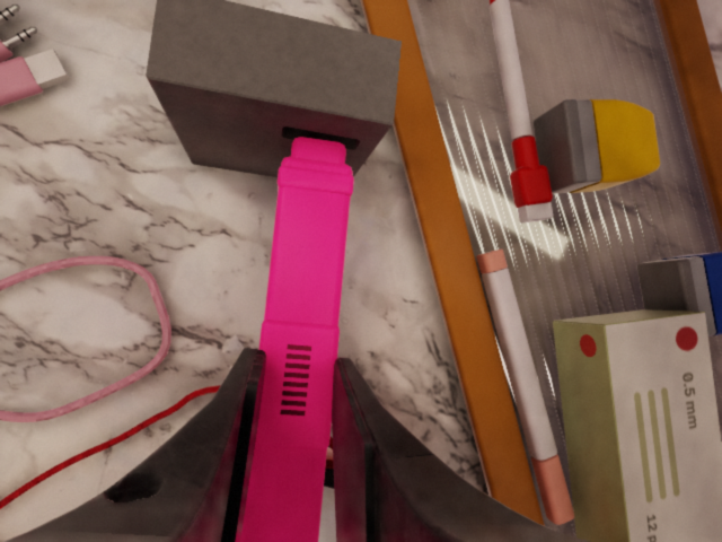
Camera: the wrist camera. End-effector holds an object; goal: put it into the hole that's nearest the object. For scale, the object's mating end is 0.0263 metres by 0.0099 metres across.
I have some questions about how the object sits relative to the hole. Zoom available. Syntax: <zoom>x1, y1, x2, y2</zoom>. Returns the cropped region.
<zoom>130, 70, 490, 430</zoom>
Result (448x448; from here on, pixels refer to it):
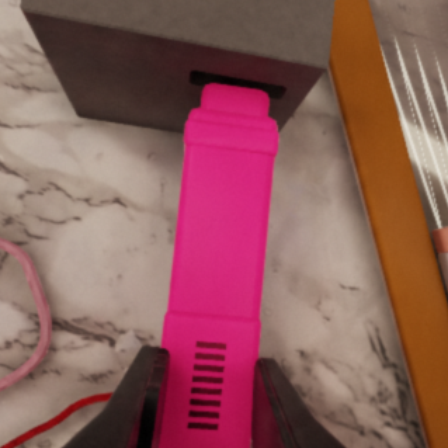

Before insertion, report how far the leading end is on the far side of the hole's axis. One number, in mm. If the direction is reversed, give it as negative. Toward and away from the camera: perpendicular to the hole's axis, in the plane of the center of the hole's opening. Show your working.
Leading end at (236, 87), hole at (237, 85)
Gap along the axis ≈ 0.1 mm
Pushed straight in, it lands at (236, 87)
Its miss has a component of 2.3 px farther from the camera
Scale that way ≈ 1.27 px/mm
Offset = 2.3 / 1.27 = 1.8 mm
=> +1.8

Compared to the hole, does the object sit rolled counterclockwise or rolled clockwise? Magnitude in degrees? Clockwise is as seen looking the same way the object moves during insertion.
counterclockwise, 4°

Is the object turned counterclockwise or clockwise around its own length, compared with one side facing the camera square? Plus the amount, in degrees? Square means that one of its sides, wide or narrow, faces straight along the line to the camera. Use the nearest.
clockwise, 1°

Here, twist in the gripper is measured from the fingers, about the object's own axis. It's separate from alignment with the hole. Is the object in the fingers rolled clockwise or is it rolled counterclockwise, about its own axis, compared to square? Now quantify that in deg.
counterclockwise, 1°

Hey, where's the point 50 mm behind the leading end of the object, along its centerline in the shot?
(219, 259)

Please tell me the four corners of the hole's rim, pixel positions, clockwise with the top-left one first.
(190, 69), (288, 87), (280, 99), (188, 83)

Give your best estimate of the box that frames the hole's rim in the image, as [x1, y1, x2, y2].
[188, 69, 288, 99]

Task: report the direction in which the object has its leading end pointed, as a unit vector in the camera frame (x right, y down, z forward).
[0.09, -0.99, 0.10]

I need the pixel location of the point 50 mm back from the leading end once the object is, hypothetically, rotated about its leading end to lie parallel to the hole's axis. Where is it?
(217, 259)

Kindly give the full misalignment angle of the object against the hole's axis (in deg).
1°
